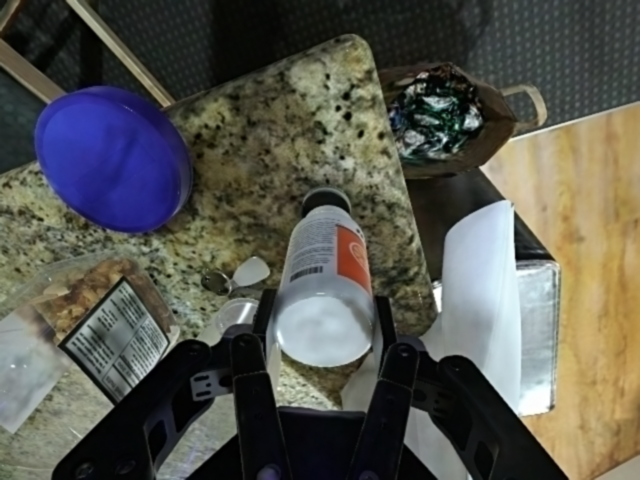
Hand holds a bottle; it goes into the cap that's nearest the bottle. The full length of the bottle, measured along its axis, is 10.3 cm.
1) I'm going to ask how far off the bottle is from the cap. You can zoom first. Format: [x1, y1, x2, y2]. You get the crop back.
[230, 130, 480, 380]
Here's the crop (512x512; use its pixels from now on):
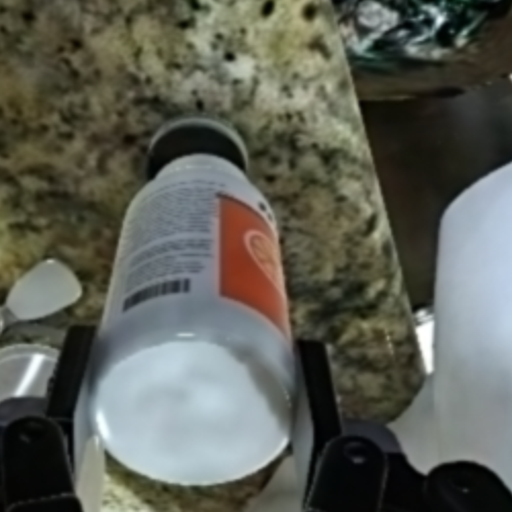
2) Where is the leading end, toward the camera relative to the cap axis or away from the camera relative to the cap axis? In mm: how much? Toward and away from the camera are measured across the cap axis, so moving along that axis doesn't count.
Toward, 4.0 mm
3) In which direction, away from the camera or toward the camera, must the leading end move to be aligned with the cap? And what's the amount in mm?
Away, 4.0 mm
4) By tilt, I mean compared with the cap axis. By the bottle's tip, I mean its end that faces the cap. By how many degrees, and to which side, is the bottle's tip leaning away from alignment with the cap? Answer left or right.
3 degrees, left
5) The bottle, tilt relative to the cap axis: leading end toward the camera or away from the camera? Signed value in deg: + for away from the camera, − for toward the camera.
1
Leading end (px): [201, 201]
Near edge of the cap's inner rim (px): [202, 129]
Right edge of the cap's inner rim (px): [243, 180]
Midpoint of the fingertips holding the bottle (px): [195, 355]
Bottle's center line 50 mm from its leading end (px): [197, 283]
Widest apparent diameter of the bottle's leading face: 104 px
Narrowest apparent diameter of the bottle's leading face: 91 px
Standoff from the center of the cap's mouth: 28.5 mm
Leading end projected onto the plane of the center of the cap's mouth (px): [206, 165]
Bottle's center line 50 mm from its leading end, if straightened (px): [188, 284]
